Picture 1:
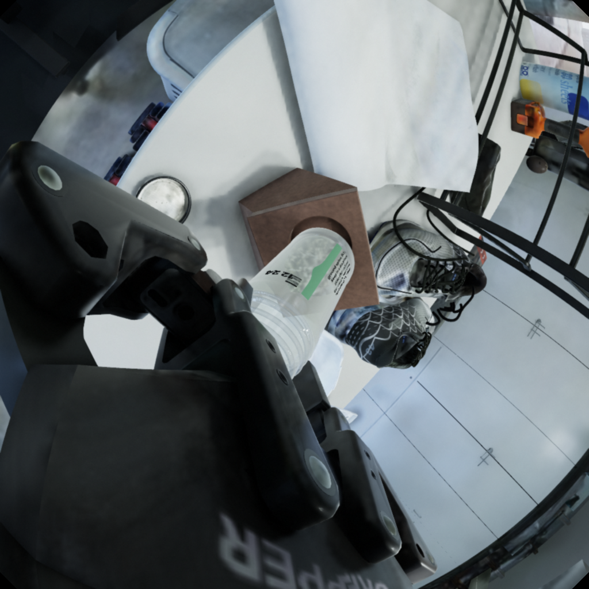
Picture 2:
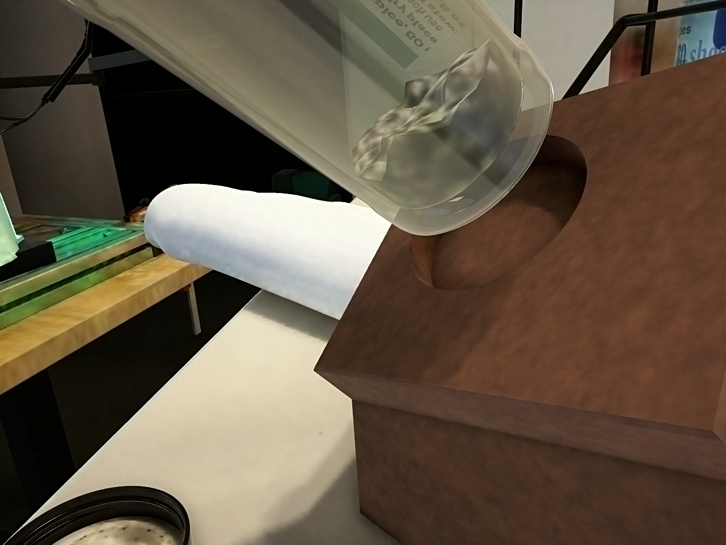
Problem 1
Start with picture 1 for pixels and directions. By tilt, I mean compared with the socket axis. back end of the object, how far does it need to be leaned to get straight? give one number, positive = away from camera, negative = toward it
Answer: -5°
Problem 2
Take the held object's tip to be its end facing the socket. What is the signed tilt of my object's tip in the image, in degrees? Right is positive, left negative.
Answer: 11°
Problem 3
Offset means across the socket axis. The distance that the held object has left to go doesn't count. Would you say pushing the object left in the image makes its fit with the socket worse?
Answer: No
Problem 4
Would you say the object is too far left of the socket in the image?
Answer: No
